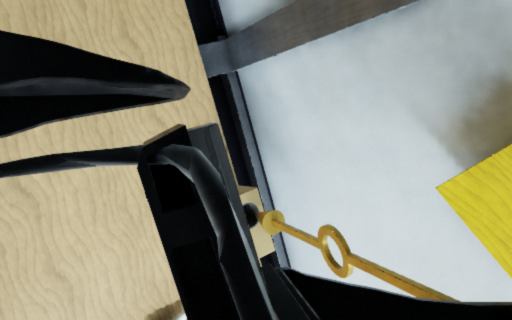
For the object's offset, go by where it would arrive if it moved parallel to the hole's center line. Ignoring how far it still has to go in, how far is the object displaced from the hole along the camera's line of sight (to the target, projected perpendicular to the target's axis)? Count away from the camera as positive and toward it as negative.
+4.5 mm

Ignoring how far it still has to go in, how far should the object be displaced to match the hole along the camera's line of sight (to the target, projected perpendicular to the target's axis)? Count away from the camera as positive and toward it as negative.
-4.5 mm

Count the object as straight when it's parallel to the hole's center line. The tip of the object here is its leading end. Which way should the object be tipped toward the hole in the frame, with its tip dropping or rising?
dropping

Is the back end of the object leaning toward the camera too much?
Yes

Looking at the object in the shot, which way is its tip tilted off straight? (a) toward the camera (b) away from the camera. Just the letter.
b

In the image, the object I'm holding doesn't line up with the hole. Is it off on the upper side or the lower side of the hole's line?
upper
